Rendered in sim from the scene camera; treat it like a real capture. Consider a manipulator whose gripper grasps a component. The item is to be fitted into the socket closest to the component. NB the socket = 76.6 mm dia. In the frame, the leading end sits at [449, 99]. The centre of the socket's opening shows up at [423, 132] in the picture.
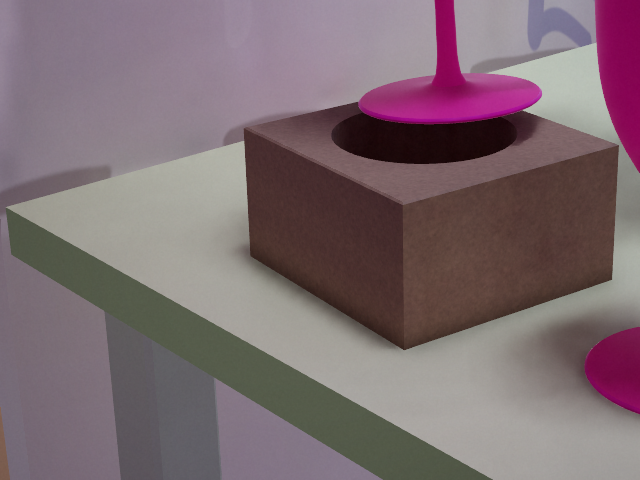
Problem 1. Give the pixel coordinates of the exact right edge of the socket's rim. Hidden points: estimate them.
[517, 132]
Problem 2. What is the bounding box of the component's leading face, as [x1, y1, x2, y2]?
[359, 77, 542, 124]
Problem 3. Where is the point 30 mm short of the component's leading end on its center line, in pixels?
[445, 28]
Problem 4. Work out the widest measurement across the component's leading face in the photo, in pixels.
183 px
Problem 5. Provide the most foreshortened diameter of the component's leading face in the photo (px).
45 px
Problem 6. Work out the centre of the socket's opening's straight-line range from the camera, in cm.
60.2 cm
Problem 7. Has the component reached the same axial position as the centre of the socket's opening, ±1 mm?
no
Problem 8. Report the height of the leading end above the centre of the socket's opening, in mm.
11.8 mm
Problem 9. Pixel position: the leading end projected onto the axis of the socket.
[423, 105]
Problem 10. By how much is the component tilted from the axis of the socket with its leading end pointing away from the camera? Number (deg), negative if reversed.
-3
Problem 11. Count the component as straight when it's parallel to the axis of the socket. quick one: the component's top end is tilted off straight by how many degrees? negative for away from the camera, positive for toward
-3°
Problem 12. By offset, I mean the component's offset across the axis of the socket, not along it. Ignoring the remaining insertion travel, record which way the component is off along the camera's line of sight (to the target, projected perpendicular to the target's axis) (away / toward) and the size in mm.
Away, 7.3 mm
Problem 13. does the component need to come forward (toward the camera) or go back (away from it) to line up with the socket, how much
forward, 7.3 mm
